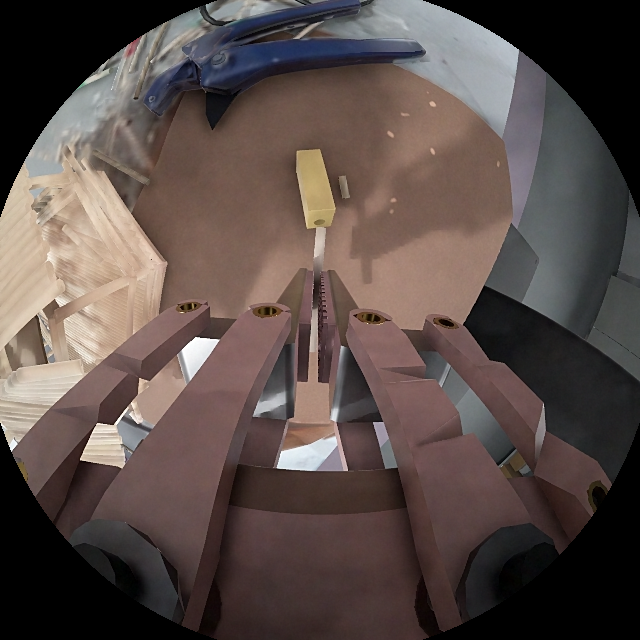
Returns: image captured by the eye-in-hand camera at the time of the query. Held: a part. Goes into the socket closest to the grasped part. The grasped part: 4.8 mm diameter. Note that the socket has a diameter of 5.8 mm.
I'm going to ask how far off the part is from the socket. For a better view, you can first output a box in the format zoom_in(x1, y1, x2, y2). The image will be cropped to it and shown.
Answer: zoom_in(290, 200, 390, 300)
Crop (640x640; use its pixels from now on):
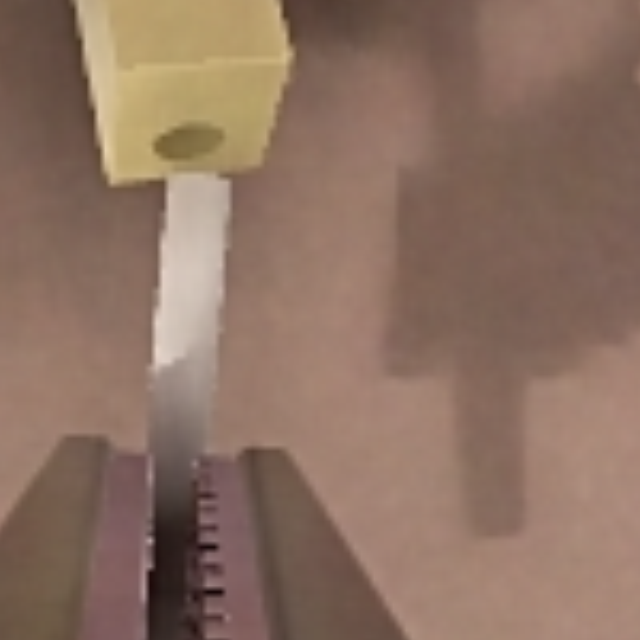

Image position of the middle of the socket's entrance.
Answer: x=188, y=142

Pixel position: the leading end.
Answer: x=199, y=180

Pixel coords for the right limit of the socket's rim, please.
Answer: x=224, y=135

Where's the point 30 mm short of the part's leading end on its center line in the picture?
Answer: x=168, y=560

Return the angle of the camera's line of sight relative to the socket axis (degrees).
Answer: 62°

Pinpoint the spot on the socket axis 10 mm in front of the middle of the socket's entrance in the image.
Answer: x=211, y=253

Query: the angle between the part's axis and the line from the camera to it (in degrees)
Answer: 75°

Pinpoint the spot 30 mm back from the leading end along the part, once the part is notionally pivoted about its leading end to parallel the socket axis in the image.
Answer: x=271, y=546

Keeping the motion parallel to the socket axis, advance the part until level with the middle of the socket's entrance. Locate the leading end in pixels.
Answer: x=191, y=142

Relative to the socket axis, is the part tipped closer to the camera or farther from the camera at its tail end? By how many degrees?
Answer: Farther, 11°

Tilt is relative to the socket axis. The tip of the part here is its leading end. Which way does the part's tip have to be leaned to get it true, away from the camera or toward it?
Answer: Away

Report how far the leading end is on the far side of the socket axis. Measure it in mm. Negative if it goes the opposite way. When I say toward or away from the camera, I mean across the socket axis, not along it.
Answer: 0.1

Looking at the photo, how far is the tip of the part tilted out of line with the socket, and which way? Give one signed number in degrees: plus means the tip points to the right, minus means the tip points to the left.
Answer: 15°
